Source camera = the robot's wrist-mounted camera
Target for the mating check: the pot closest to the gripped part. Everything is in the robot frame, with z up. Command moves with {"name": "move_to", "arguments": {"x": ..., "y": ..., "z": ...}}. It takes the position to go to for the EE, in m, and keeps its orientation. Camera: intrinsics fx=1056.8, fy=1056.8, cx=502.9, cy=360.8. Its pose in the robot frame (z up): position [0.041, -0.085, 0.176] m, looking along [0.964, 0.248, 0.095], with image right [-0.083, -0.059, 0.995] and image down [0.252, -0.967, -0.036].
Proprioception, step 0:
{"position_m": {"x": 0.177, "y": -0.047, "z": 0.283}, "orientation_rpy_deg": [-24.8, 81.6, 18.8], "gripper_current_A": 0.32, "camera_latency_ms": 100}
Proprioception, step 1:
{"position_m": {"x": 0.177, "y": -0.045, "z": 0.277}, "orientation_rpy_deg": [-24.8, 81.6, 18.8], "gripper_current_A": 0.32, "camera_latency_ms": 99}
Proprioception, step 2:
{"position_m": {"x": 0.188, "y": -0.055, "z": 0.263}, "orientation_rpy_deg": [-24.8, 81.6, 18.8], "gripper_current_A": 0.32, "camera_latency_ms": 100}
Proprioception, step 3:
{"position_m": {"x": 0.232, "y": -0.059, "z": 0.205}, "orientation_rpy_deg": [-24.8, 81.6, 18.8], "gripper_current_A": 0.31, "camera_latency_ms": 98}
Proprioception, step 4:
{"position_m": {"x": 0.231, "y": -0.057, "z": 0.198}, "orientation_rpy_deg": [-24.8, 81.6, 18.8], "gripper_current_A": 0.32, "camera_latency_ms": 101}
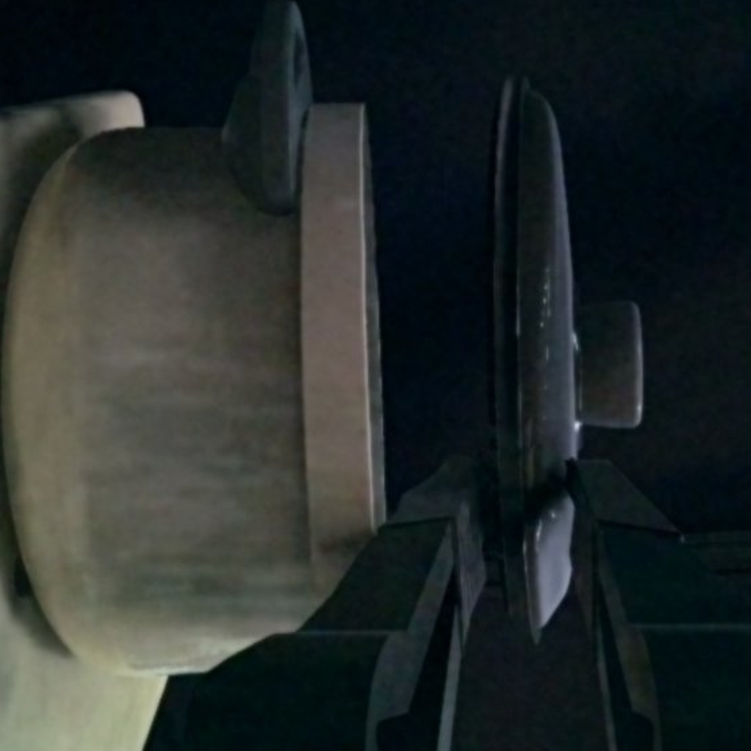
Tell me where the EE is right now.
{"x": 0.231, "y": -0.057, "z": 0.198}
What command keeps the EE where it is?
{"name": "move_to", "arguments": {"x": 0.231, "y": -0.057, "z": 0.198}}
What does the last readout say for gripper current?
0.32 A
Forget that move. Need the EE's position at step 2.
{"x": 0.188, "y": -0.055, "z": 0.263}
